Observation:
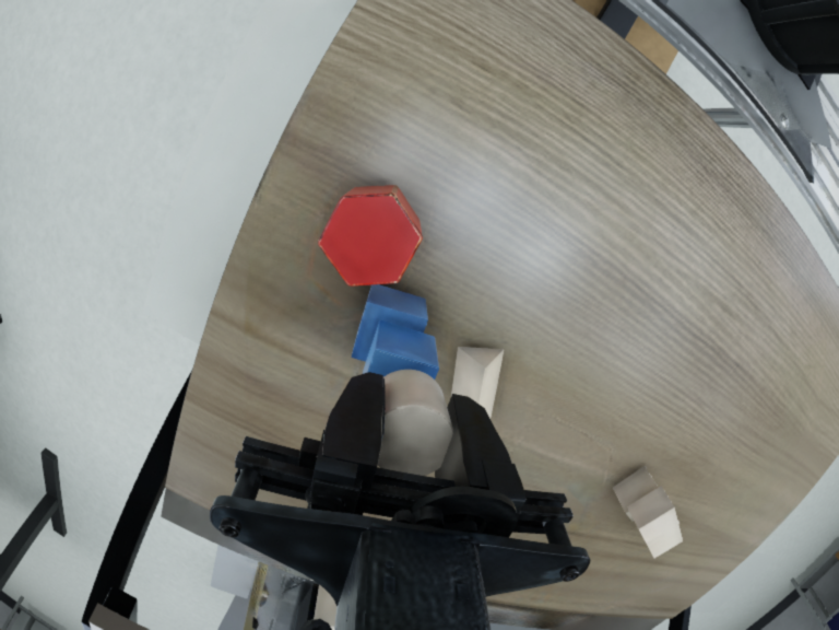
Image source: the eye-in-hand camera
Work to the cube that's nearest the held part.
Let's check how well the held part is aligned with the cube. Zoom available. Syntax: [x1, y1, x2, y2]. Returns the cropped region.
[320, 320, 500, 500]
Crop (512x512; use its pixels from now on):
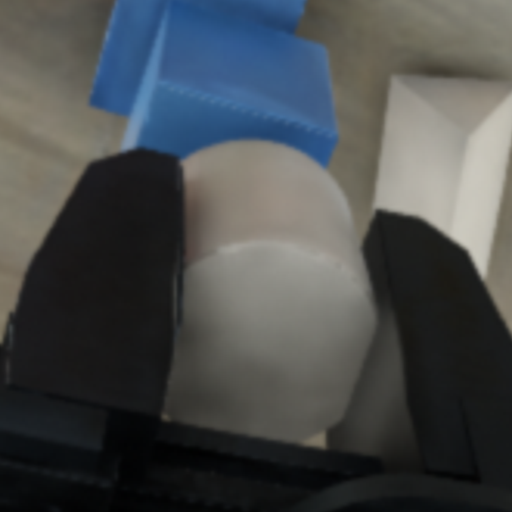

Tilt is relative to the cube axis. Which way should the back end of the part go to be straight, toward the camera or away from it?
Away from the camera, by 7°.

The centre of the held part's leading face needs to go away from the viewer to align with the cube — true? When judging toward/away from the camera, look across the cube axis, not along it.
No

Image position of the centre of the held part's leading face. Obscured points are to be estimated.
(247, 234)

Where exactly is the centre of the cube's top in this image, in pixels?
(218, 190)

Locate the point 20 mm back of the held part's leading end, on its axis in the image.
(255, 306)

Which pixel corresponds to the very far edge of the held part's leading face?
(245, 323)

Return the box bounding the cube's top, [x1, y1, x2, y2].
[101, 79, 342, 290]

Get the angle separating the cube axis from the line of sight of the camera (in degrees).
32

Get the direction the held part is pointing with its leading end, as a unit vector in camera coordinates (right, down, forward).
[-0.08, -0.26, 0.96]

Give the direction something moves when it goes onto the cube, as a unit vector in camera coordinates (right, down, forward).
[-0.03, -0.38, 0.93]

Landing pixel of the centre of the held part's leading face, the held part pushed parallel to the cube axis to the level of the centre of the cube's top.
(247, 202)

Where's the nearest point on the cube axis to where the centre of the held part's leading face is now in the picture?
(217, 222)

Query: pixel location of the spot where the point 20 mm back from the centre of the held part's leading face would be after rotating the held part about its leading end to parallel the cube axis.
(247, 323)
